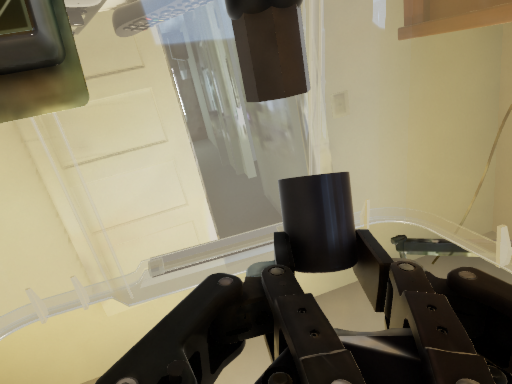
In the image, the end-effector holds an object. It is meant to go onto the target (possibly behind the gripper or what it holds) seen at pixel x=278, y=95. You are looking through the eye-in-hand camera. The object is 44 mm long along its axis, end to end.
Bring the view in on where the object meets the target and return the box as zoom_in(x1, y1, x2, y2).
zoom_in(160, 30, 440, 310)
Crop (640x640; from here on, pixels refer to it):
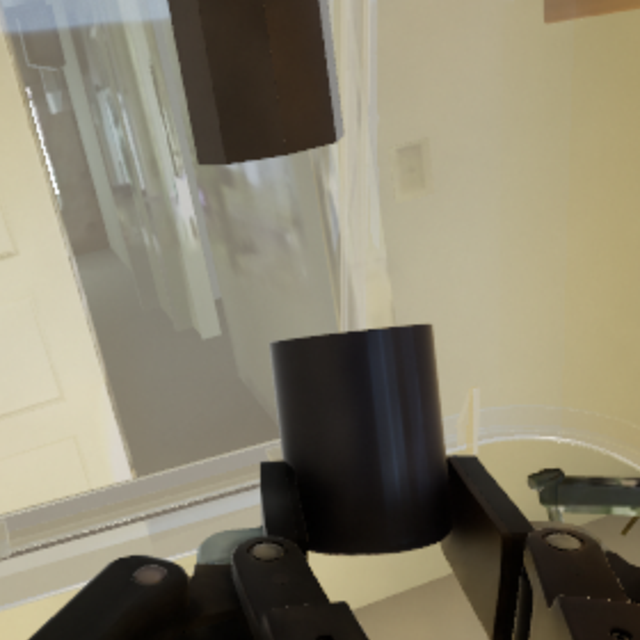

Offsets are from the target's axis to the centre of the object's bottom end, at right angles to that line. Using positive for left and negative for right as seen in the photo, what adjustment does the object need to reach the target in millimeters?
+10.1 mm

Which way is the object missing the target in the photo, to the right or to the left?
It's missing it to the right.
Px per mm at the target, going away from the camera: 0.5
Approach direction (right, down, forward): [-0.18, -0.92, -0.35]
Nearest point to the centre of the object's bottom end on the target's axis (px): (302, 344)
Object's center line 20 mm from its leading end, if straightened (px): (360, 417)
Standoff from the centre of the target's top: 40.5 mm
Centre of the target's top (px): (271, 150)
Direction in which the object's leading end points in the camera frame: [-0.11, -0.99, -0.01]
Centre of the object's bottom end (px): (349, 333)
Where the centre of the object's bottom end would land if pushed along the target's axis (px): (323, 139)

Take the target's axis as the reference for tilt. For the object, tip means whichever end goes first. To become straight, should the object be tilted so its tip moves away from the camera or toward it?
It should be tilted so its tip moves toward the camera.

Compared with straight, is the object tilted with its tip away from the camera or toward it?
It's tilted with its tip away from the camera.

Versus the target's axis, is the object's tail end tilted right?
No
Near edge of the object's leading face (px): (352, 331)

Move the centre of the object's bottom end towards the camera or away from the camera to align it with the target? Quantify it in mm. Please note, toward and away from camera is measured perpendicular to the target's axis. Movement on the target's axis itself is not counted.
Can't tell exactly from this view: somewhere between 11.0 mm towards and 7.0 mm away. A closer look or another angle would help.
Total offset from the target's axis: 10.4 mm
